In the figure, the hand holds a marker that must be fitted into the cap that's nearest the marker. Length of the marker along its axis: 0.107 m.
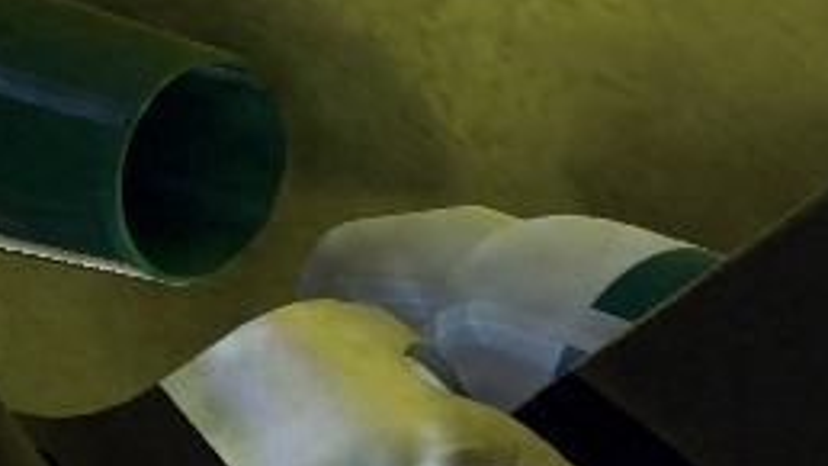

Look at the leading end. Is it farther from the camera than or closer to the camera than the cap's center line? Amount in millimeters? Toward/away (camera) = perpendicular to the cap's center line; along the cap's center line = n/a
Closer, 0.4 mm

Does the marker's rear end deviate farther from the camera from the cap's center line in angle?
No

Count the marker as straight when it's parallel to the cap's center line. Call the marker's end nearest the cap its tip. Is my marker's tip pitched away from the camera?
Yes.

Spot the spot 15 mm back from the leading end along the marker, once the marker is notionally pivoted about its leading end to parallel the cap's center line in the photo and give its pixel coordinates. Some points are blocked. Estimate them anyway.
(536, 337)

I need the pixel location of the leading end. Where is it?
(349, 282)

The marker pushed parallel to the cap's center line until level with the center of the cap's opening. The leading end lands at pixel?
(181, 234)

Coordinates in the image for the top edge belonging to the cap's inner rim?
(236, 65)

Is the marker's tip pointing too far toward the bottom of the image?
No

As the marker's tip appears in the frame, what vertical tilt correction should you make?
Tip tilted down

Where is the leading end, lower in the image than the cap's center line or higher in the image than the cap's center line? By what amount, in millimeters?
Lower, 4.5 mm

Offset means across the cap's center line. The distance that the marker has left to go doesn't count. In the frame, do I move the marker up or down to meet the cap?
up

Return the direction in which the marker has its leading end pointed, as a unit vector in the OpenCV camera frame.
[-0.70, -0.17, 0.69]

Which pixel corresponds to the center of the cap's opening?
(204, 170)

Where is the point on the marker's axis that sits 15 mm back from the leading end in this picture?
(506, 345)

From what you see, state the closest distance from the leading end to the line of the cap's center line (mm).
4.5 mm
